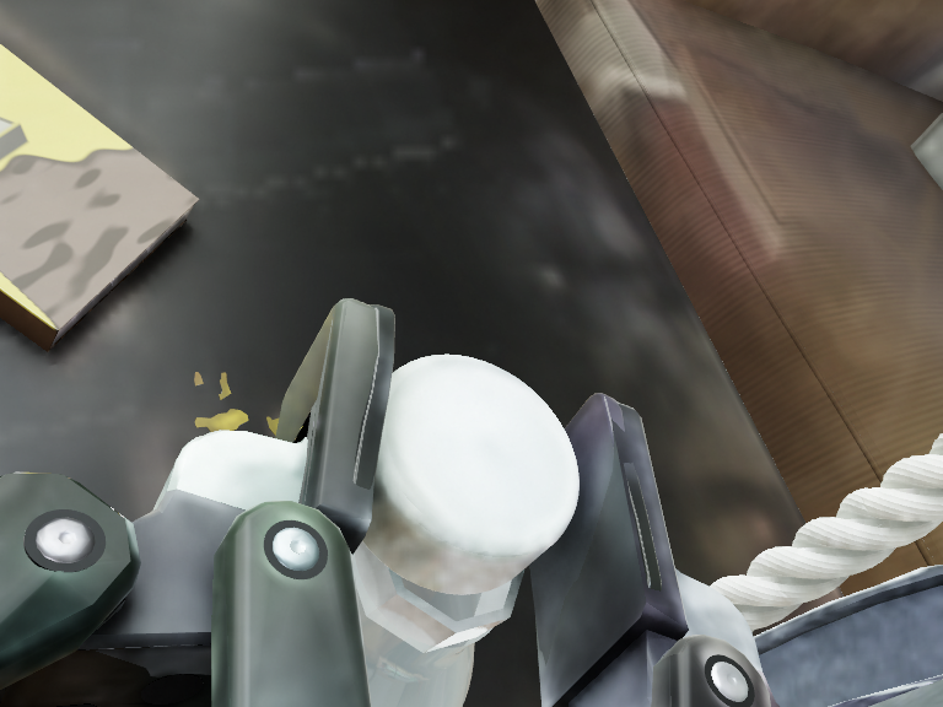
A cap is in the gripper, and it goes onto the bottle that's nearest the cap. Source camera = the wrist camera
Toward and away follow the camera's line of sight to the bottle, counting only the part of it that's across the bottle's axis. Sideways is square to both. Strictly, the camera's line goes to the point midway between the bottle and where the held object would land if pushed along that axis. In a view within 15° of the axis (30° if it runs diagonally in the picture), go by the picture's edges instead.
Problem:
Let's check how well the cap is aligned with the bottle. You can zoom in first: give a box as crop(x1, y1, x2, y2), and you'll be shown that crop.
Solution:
crop(110, 227, 590, 707)
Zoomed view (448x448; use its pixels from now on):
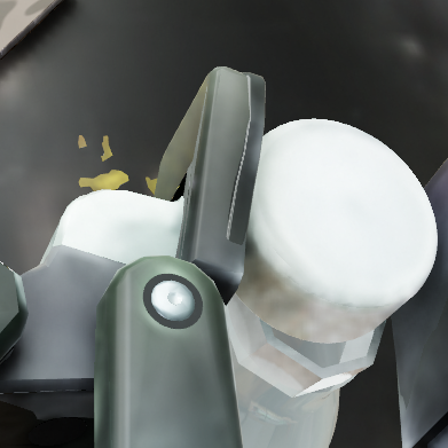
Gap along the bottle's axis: 3.8 mm
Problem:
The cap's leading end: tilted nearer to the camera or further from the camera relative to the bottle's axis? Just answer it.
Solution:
Further
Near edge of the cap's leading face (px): [237, 299]
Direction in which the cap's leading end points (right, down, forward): [-0.43, 0.57, 0.70]
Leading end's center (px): [309, 245]
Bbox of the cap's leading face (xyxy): [211, 159, 400, 344]
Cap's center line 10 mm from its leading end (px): [340, 211]
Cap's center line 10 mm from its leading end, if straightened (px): [349, 214]
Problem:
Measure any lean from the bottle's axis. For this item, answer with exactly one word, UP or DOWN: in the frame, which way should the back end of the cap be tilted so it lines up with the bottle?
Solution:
DOWN
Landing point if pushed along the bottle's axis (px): [296, 256]
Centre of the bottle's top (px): [320, 295]
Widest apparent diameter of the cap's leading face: 207 px
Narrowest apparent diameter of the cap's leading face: 164 px
